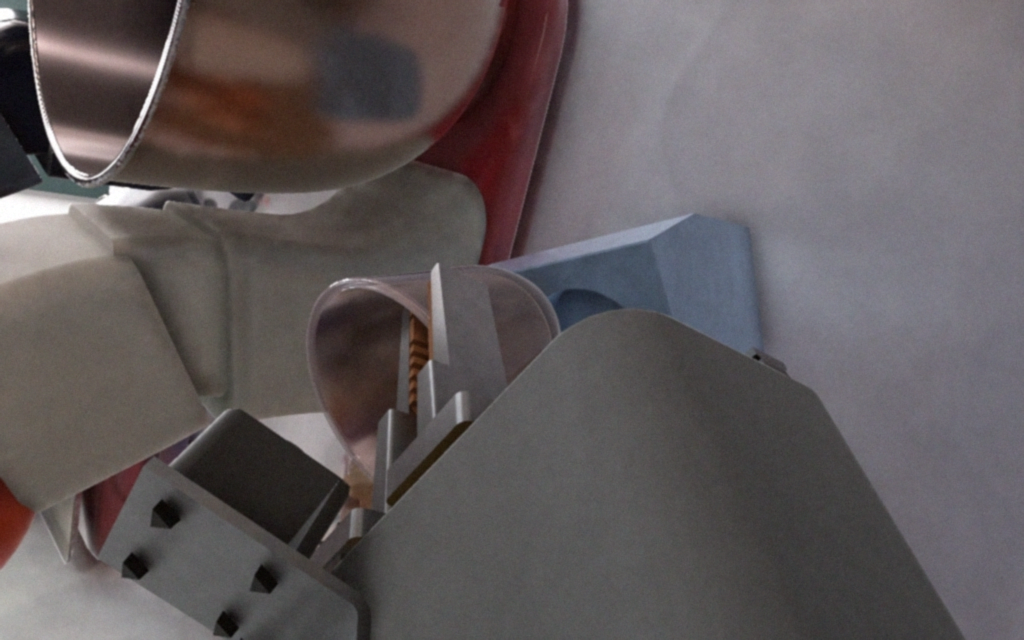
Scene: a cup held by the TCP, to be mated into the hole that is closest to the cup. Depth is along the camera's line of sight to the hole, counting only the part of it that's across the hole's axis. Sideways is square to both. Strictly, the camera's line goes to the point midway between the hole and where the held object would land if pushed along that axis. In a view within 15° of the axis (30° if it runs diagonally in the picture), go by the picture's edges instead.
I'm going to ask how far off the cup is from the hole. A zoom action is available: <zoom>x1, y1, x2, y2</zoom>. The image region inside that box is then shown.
<zoom>250, 50, 730, 530</zoom>
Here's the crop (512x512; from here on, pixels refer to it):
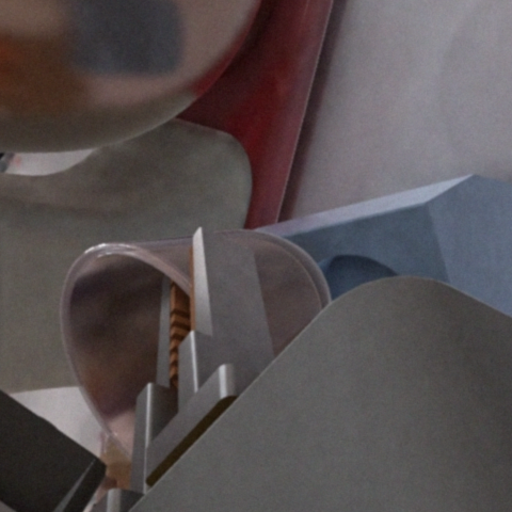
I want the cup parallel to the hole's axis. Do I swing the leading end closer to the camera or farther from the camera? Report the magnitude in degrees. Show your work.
Leading end at (283, 293)
50 mm back along its center line: (177, 354)
If it were straight, that would be at (178, 355)
The difference has a component of 0.1 px farther from the camera
At about 2.17 px/mm, that's 0.1 / 2.17 = 0.0 mm
Its back end leans asin(0.0 / 50) = 0° that way
Answer: 0°
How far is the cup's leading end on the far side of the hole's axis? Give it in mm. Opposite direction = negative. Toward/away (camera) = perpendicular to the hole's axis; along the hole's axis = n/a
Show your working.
Leading end at (283, 293), hole at (360, 328)
Gap along the axis ≈ 22.2 mm
Pushed straight in, it lands at (319, 271)
Its miss has a component of 1.0 px farther from the camera
Scale that way ≈ 2.17 px/mm
Offset = 1.0 / 2.17 = 0.5 mm
Answer: 0.5
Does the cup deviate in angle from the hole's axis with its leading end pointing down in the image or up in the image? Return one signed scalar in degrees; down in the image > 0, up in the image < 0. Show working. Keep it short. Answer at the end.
Leading end at (283, 293)
50 mm back along its center line: (177, 354)
If it were straight, that would be at (178, 355)
The difference has a component of 1.5 px up in the image
At about 3.56 px/mm, that's 1.5 / 3.56 = 0.4 mm
Its back end leans asin(0.4 / 50) = 0° that way
Answer: 0
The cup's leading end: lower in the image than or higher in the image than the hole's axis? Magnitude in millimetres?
higher, 25.1 mm
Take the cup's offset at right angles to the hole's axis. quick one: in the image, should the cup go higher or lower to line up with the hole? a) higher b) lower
b
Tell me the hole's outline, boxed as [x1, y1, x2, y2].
[296, 254, 433, 399]
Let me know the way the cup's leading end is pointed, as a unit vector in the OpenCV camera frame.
[0.60, -0.34, 0.73]
